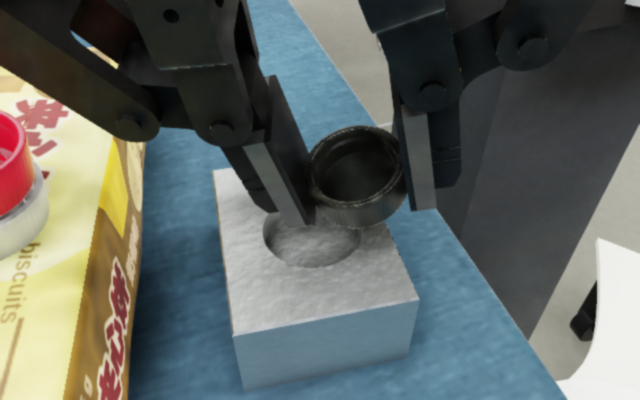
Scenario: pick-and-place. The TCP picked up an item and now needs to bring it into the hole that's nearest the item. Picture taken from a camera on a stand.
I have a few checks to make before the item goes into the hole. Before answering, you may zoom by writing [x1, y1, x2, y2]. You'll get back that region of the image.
[240, 70, 530, 360]
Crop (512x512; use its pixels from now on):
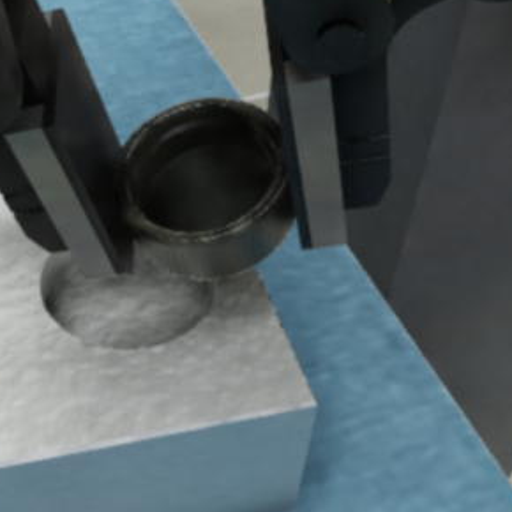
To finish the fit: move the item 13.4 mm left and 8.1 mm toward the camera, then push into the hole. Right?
No. Swing the item's top 13.6 degrees right and 13.1 degrees away from the camera, pivoting on its bottom. Then make that move, and push it straight in.
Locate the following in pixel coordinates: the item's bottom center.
(214, 210)
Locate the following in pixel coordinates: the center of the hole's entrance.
(128, 280)
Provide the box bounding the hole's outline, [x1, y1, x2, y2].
[40, 220, 216, 349]
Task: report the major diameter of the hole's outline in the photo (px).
176
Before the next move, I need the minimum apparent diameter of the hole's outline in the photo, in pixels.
129
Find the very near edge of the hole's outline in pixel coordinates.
(123, 349)
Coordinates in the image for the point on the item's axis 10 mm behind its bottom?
(202, 173)
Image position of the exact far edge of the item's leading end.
(209, 145)
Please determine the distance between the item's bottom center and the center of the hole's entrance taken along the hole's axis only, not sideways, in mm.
8.3
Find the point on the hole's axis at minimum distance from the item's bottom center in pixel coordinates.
(127, 243)
